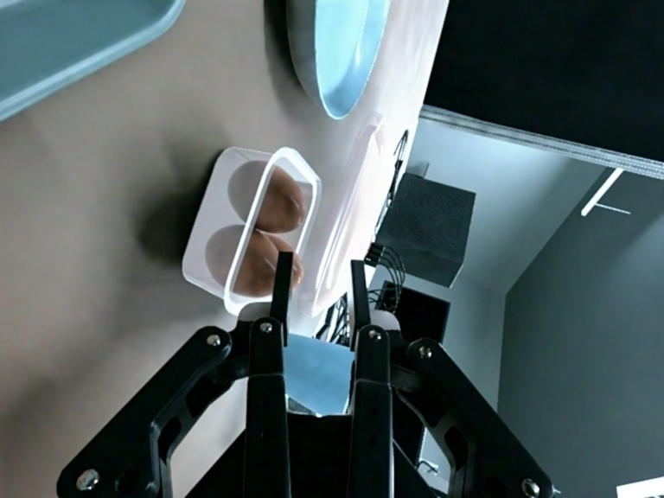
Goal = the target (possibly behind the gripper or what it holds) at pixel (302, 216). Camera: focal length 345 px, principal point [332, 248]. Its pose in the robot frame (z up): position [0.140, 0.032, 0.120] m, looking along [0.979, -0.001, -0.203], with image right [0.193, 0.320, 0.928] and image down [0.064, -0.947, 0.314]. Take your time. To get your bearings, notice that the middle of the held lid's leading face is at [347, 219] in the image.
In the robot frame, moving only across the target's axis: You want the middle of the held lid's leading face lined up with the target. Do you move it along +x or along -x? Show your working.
Move toward the bottom of the picture ≈ 6.2 mm, along [0.08, -1.00, 0.00]
Move to the far side ≈ 11.2 mm, along [1.00, 0.08, 0.00]
x: 6.2 × 0.08 + 11.2 × 1.0 = 11.7 mm
=> +x
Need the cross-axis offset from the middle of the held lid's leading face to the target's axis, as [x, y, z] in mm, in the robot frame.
[11.6, -5.3, 0.0]
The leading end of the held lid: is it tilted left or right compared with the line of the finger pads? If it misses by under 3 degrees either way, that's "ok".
left
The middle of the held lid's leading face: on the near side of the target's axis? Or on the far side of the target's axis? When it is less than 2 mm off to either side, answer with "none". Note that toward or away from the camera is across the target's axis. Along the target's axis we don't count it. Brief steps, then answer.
Leading end at [347, 219], target at [302, 216]
Gap along the axis ≈ 29.4 mm
Pushed straight on, it lands at [300, 204]
Its miss has a component of 6.0 px to the near side
Scale that way ≈ 0.54 px/mm
Offset = 6.0 / 0.54 = 11.1 mm
=> near side
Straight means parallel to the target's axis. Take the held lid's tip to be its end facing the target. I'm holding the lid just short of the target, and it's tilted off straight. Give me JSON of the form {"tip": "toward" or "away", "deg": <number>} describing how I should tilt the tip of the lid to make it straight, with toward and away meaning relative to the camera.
{"tip": "away", "deg": 2}
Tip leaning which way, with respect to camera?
Toward the camera.
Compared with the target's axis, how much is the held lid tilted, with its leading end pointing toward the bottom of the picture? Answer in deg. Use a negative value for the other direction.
-2
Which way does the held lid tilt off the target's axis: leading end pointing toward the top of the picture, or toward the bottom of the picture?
up
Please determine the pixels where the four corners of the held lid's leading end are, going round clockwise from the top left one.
[371, 93], [383, 155], [334, 289], [289, 324]
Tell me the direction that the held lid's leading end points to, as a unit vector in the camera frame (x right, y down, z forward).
[-0.92, -0.35, 0.17]
